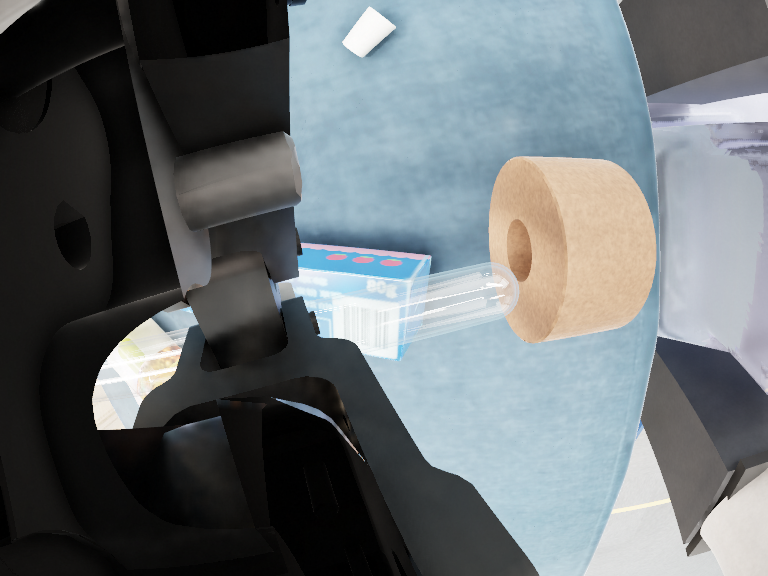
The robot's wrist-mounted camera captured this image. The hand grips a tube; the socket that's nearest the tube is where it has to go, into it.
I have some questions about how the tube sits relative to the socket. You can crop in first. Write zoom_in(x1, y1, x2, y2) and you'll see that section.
zoom_in(280, 130, 580, 430)
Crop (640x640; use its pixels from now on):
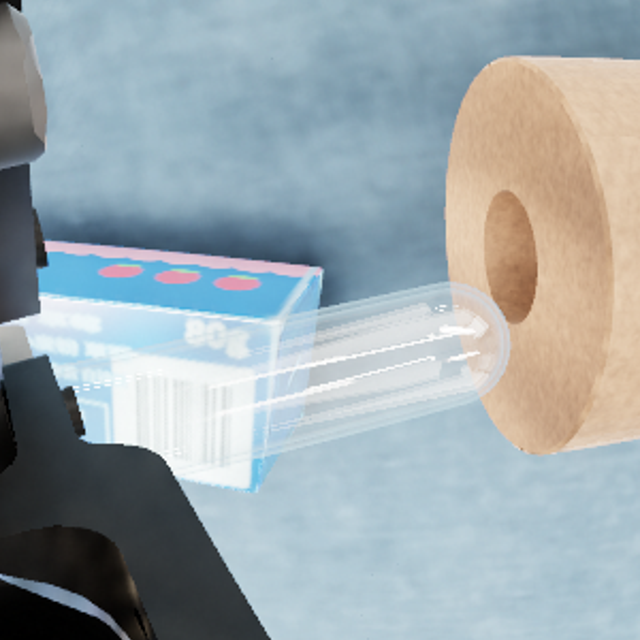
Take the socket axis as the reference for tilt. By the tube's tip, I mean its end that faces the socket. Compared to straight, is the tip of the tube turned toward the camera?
No
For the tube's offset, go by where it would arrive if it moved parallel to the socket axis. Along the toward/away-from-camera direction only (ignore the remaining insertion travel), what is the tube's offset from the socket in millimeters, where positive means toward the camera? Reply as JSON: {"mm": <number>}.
{"mm": -3.5}
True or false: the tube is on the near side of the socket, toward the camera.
False
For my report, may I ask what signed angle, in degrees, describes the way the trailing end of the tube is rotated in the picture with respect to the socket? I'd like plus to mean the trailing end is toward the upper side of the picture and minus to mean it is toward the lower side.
-7°
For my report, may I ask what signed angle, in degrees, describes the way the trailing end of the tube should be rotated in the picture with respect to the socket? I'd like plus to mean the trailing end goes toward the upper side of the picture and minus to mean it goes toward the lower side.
+7°
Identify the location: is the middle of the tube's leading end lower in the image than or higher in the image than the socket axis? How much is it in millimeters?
Lower, 11.9 mm
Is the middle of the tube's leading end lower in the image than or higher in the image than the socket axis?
Lower
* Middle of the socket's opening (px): [508, 257]
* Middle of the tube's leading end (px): [501, 331]
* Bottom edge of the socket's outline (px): [515, 324]
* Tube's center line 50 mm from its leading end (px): [208, 401]
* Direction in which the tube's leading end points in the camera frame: [0.97, -0.21, 0.13]
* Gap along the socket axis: 1.1 mm
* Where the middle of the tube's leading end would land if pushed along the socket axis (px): [507, 330]
